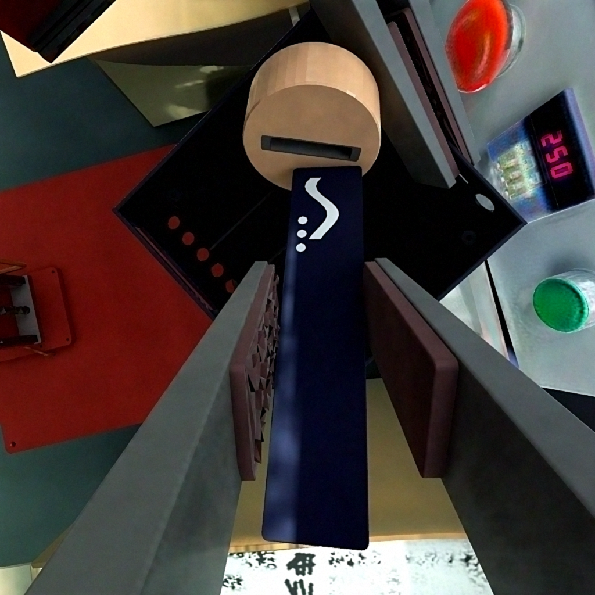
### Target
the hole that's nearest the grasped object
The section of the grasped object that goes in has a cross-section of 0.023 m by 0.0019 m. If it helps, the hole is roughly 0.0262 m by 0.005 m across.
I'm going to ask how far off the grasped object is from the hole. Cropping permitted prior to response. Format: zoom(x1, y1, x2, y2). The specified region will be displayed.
zoom(160, 100, 460, 400)
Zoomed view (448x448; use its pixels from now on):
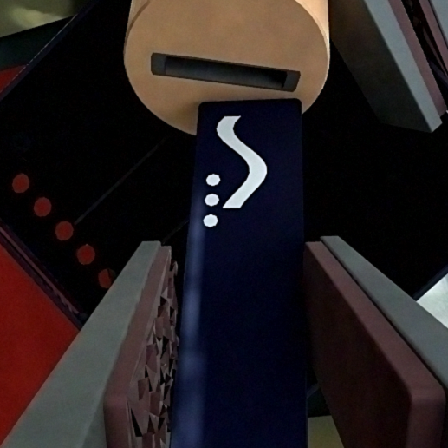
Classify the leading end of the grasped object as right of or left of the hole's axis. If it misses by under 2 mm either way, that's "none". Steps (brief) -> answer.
Leading end at (249, 101), hole at (225, 72)
Gap along the axis ≈ 0.2 mm
Pushed straight in, it lands at (249, 101)
Its miss has a component of 25.9 px right
Scale that way ≈ 4.56 px/mm
Offset = 25.9 / 4.56 = 5.7 mm
Final answer: right
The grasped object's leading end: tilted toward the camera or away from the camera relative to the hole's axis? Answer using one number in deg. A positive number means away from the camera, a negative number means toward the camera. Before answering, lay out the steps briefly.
If it were straight, the grasped object would be seen about 46° from end-on
It's seen about 45° from end-on
Its back end leans 46 - 45 = 1° toward the camera, so its leading end points away from the camera
Final answer: 1
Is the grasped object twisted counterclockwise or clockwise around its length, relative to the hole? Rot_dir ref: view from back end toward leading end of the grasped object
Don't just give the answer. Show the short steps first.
Across its leading end, its midline runs from (199, 103) to (301, 99)
Matched to the hole, that would run from (199, 95) to (299, 107)
So it's rolled about 12° counterclockwise
Final answer: counterclockwise
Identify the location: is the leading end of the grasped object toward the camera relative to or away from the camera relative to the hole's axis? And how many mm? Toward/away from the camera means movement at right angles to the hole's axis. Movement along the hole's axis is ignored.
away, 7.8 mm
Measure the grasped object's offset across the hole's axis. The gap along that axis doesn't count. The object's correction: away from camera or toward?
Toward the camera.
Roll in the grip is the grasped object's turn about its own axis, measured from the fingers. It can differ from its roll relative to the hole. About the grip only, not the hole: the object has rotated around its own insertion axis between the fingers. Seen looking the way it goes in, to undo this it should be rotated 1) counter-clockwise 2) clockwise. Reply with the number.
2
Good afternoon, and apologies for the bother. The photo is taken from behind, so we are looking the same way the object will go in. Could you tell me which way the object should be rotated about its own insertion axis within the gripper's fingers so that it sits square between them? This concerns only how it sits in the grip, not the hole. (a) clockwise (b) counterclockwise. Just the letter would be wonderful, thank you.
a
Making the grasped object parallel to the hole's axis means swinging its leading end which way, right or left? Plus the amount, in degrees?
right, 1°
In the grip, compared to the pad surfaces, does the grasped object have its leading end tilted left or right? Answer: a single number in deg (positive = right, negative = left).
4
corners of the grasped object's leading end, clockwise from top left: (198, 100), (301, 96), (301, 102), (199, 106)
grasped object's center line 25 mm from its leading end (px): (246, 193)
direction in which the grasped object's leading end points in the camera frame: [0.06, -0.91, 0.41]
